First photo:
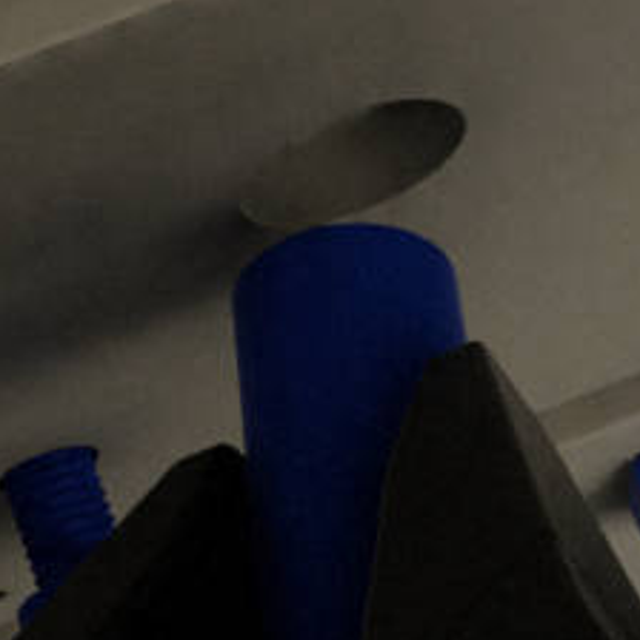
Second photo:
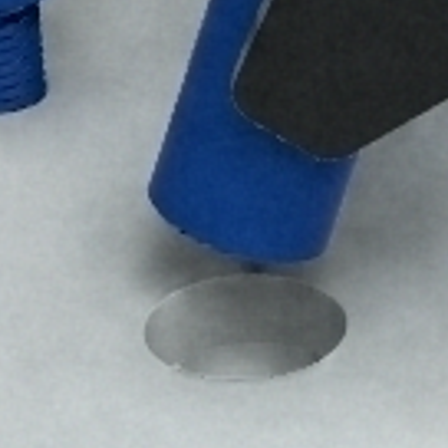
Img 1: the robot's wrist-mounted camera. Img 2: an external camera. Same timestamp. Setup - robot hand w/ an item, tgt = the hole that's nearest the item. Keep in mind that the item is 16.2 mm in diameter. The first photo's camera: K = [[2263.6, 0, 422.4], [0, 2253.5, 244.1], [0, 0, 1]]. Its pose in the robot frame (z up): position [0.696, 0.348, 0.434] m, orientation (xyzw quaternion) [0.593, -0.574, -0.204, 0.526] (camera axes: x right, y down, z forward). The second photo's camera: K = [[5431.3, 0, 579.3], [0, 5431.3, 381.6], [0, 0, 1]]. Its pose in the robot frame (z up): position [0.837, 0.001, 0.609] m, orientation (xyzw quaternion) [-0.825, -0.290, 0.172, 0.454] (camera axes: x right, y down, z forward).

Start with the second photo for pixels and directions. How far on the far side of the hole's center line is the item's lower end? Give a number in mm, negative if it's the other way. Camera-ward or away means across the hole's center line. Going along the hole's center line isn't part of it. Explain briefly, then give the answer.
The second photo: leading end at (236, 220), hole at (245, 325)
The first photo: leading end at (344, 289), hole at (354, 166)
Let g be the gap along the axis, d the offset away from the second photo's camera, and s the offset to the right in the second photo
s ≈ -0.1 mm
In the second photo it looks 9.0 mm out along the axis: 0.86 g + 0.52 d = 9.0
In the first photo it looks -4.1 mm across the axis (right is positive): -0.94 d - 0.35 s = -4.1
Solving: g = 7.8 mm, d = 4.4 mm
So: 4.4
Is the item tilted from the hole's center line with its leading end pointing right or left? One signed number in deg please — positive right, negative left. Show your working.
Leading end at (236, 220)
10 mm back along its center line: (271, 117)
If it were straight, that would be at (230, 118)
The difference has a component of 40.8 px right
At about 11.82 px/mm, that's 40.8 / 11.82 = 3.5 mm
Its back end leans asin(3.5 / 10) = 20° that way, so its leading end points left
So: -20
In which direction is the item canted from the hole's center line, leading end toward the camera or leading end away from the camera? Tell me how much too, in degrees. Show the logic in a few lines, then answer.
If it were straight, the item would be seen about 60° from end-on
It's seen about 66° from end-on
Its back end leans 66 - 60 = 6° away from the camera, so its leading end points toward the camera
So: toward, 6°
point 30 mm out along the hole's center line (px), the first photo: (511, 540)
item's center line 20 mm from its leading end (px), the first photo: (374, 526)
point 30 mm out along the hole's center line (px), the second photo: (226, 15)
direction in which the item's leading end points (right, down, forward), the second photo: [-0.32, 0.86, 0.41]
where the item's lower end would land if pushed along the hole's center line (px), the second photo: (241, 299)
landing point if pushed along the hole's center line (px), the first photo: (306, 196)
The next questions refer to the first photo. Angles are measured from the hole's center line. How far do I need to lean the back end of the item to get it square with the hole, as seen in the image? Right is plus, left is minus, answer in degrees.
11°
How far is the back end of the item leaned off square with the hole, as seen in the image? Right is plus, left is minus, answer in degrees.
-11°
